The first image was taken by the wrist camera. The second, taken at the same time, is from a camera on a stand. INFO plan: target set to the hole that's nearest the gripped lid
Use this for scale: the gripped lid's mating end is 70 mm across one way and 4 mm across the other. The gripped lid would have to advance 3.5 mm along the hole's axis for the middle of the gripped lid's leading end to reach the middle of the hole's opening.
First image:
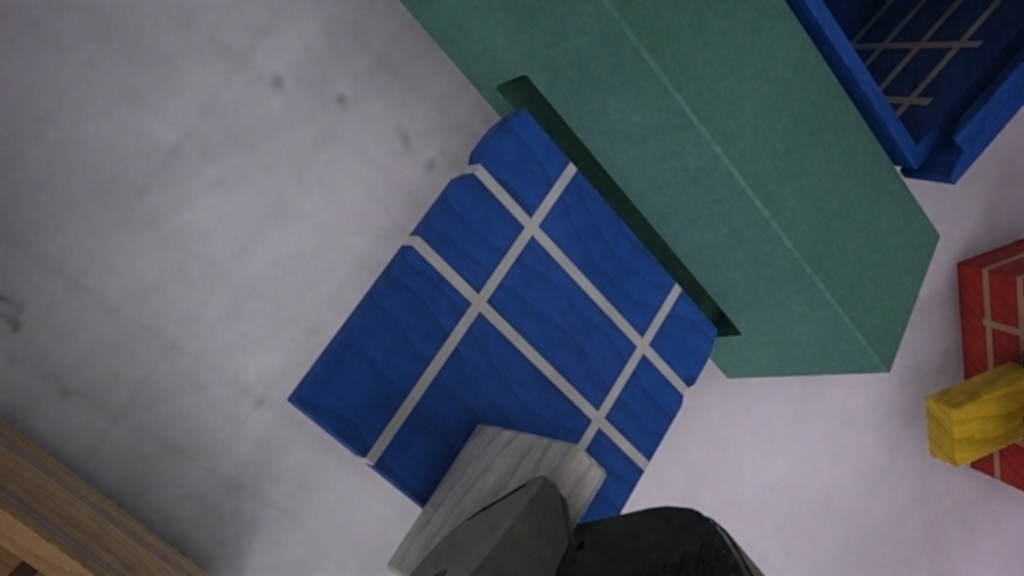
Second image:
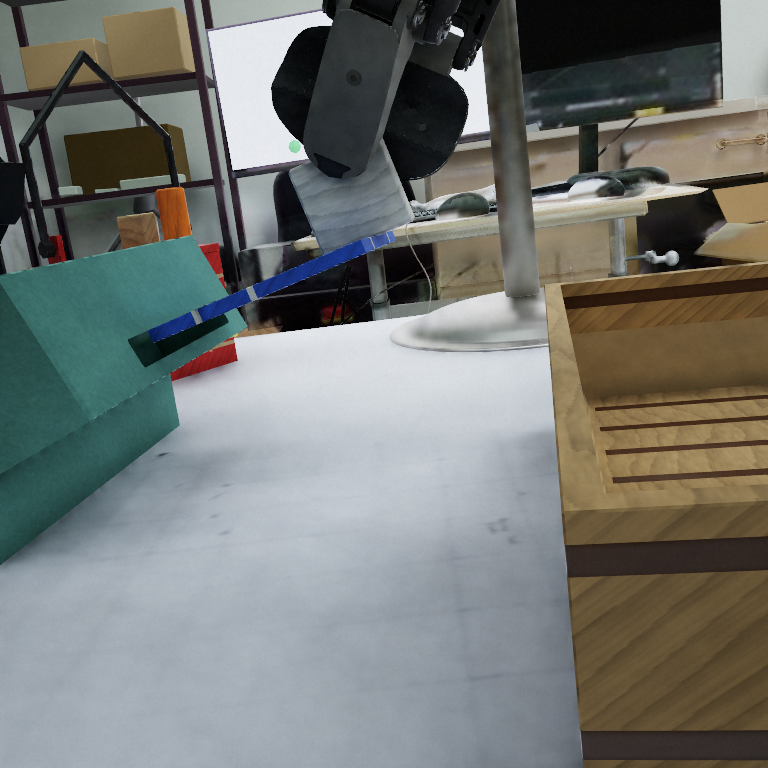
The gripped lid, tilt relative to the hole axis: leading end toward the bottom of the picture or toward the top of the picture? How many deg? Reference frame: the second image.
up, 7°
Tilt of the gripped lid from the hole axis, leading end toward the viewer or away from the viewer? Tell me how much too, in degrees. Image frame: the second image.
toward, 1°
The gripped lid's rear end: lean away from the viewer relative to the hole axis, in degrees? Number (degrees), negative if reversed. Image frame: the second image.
1
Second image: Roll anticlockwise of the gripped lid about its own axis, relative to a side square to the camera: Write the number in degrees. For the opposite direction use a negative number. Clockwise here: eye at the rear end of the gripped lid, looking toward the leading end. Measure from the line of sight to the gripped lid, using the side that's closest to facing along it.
0
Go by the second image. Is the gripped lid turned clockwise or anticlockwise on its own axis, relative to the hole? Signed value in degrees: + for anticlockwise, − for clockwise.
-1
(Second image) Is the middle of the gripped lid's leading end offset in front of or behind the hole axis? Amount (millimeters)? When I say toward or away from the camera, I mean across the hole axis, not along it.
in front, 0.6 mm
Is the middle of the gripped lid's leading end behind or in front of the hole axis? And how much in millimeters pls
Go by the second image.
in front, 0.6 mm
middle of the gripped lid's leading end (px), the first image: (622, 227)
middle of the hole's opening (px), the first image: (626, 218)
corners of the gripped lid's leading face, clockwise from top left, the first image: (511, 108), (523, 105), (720, 331), (706, 330)
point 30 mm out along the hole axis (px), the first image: (560, 332)
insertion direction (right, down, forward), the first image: [0.47, -0.75, 0.47]
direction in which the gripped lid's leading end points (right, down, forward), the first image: [0.53, -0.77, 0.36]
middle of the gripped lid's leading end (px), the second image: (190, 320)
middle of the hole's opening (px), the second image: (184, 329)
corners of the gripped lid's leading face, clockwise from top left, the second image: (146, 330), (220, 302), (224, 313), (152, 343)
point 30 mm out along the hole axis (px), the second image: (259, 284)
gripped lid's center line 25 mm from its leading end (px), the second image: (258, 291)
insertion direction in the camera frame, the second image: [-0.85, 0.46, 0.25]
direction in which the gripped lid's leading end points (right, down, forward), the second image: [-0.91, 0.35, 0.20]
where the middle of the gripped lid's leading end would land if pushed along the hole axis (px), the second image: (181, 326)
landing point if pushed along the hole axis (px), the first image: (630, 215)
